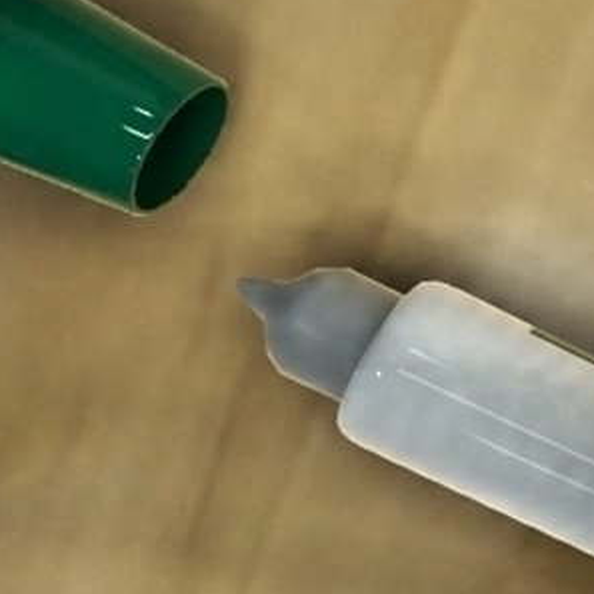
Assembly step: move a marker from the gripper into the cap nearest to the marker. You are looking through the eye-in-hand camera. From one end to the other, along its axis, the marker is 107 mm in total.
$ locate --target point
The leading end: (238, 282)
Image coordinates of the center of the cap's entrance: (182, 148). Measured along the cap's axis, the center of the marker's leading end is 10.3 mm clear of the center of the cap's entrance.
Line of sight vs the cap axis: 70.8°
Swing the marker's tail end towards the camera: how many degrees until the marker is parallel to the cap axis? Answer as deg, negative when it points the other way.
-1.2
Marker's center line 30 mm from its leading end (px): (518, 417)
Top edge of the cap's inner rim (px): (222, 88)
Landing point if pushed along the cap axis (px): (135, 233)
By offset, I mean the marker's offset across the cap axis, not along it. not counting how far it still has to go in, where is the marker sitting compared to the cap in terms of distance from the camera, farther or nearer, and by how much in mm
farther, 2 mm
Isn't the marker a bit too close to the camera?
No
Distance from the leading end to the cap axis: 0.009 m
